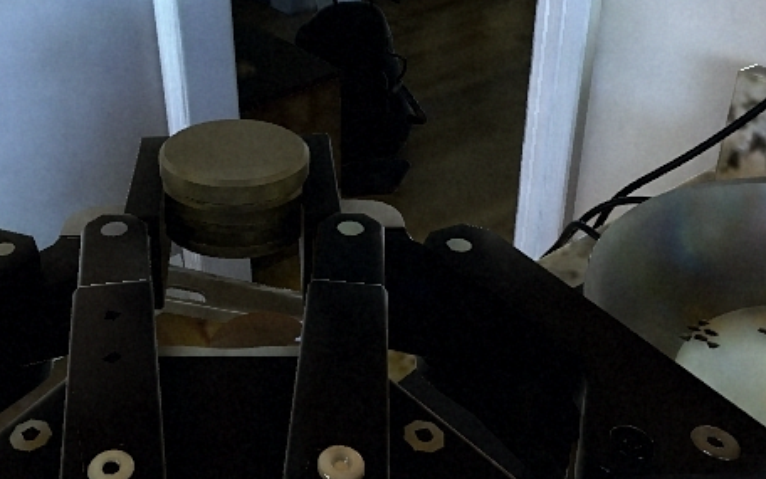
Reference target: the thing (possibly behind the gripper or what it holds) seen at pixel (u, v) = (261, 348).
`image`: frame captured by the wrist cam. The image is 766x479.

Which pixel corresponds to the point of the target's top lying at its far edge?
(258, 311)

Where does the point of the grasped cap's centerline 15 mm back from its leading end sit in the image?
(234, 155)

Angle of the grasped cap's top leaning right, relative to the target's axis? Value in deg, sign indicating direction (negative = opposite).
3.4

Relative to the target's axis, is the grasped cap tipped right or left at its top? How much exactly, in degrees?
Right, 3.4°

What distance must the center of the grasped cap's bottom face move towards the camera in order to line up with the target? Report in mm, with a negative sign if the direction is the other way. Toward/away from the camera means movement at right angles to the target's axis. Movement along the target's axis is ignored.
1

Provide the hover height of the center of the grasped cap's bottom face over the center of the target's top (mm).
36 mm

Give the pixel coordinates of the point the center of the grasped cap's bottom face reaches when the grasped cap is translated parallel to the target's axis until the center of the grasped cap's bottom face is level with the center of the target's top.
(245, 348)

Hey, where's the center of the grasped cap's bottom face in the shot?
(235, 219)

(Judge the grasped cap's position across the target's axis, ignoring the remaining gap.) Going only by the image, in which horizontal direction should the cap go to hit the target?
Rightward

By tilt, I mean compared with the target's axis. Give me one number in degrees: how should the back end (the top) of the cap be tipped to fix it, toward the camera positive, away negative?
+4.9°

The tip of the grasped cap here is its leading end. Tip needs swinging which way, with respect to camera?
Away from the camera.
